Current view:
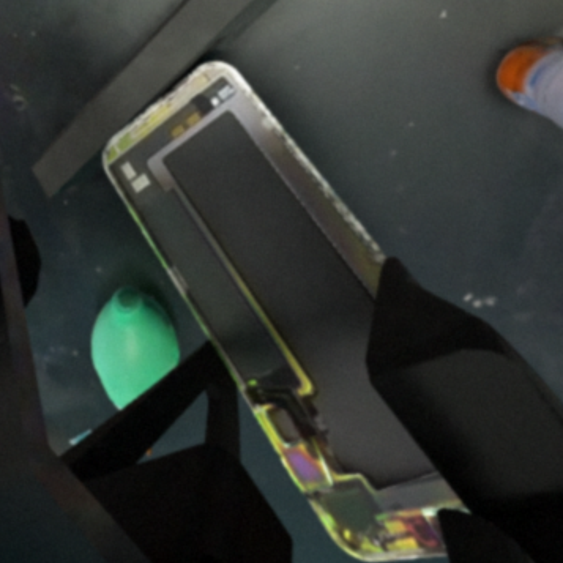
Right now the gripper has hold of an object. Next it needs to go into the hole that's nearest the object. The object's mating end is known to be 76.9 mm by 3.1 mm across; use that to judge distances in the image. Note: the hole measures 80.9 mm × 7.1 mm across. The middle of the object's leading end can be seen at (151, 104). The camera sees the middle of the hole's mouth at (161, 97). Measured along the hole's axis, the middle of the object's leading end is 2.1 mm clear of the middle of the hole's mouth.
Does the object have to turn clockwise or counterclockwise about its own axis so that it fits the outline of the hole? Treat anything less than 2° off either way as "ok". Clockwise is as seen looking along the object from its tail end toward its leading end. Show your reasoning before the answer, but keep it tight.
Across its leading end, its midline runs from (105, 141) to (205, 61)
Matched to the hole, that would run from (105, 141) to (205, 61)
So it's rolled about 0°
Answer: ok

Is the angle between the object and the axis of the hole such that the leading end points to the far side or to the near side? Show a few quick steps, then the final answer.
If it were straight, the object would be seen about 78° from end-on
It's seen about 81° from end-on
Its tail end leans 81 - 78 = 3° to the far side, so its leading end points to the near side
Answer: near side

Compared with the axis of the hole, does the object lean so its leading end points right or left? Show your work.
Leading end at (151, 104)
50 mm back along its center line: (223, 209)
If it were straight, that would be at (230, 205)
The difference has a component of 8.4 px left
At about 2.59 px/mm, that's 8.4 / 2.59 = 3.2 mm
Its tail end leans asin(3.2 / 50) = 4° that way, so its leading end points right
Answer: right
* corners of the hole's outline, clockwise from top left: (104, 150), (222, 35), (227, 35), (112, 147)
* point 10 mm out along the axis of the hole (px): (174, 114)
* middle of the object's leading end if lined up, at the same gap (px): (164, 100)
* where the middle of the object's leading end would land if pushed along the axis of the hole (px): (148, 100)
